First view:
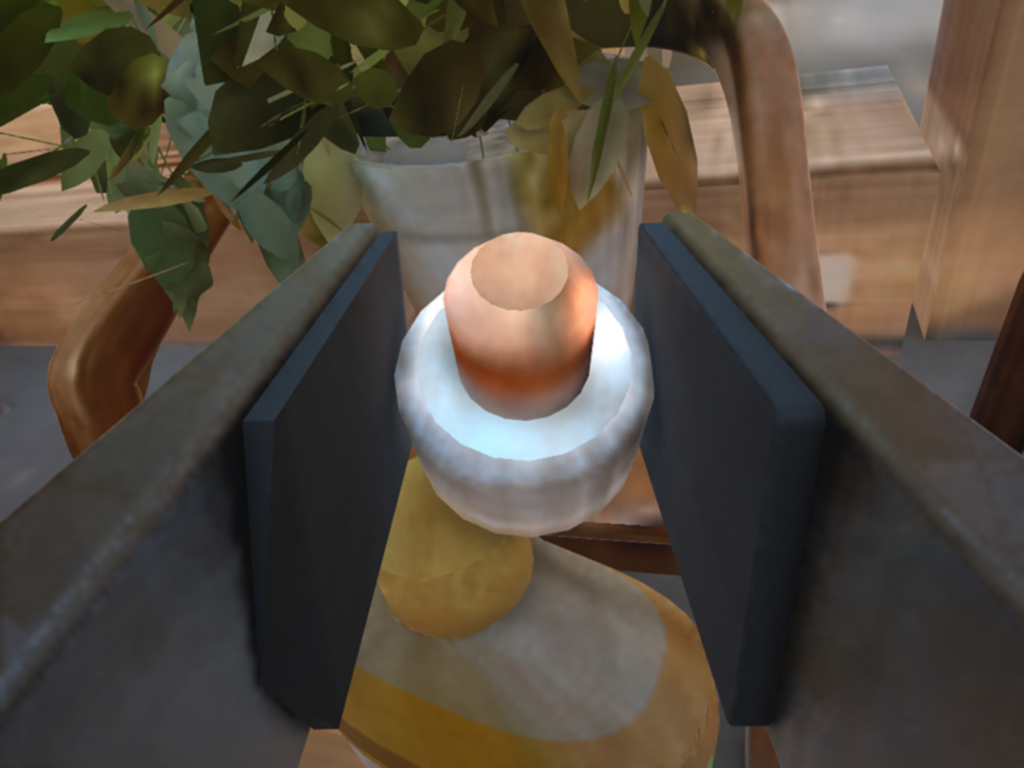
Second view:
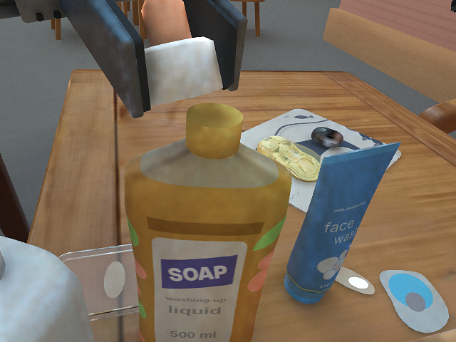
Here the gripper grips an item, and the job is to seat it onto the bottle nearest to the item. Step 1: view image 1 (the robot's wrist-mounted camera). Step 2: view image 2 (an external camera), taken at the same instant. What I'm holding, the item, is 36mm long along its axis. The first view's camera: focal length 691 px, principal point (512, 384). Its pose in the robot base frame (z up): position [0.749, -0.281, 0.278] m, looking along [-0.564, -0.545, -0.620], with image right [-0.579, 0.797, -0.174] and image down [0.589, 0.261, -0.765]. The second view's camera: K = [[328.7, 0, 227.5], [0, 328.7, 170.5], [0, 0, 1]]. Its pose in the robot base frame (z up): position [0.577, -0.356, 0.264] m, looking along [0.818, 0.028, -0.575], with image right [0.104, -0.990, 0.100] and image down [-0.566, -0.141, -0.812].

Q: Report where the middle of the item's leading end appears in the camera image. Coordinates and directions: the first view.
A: (526, 428)
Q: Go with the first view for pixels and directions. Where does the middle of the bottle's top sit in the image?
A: (436, 508)
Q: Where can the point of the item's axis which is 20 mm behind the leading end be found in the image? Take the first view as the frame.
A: (523, 356)
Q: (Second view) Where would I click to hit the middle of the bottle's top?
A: (214, 114)
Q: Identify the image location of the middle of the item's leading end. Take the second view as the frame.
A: (184, 95)
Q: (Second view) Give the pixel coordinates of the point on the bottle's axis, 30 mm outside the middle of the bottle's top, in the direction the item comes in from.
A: (221, 43)
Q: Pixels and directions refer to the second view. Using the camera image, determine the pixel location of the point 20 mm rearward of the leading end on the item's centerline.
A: (171, 41)
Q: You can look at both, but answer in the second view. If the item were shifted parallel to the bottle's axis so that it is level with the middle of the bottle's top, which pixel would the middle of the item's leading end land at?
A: (183, 122)
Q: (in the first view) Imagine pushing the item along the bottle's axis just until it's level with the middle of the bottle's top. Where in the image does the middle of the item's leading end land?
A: (539, 484)
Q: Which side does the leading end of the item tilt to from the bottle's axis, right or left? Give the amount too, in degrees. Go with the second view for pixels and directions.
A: 17° right
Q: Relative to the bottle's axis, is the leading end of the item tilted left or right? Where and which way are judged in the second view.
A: Right
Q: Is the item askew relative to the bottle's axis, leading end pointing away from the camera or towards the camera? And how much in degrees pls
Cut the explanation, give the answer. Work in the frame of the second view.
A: 17° towards
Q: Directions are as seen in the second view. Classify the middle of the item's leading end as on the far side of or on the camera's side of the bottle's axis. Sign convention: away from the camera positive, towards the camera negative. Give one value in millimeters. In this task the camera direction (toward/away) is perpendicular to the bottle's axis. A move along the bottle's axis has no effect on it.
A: -9
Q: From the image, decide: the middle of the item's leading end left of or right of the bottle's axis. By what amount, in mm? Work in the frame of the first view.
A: 16 mm right
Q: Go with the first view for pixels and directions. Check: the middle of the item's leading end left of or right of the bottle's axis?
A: Right
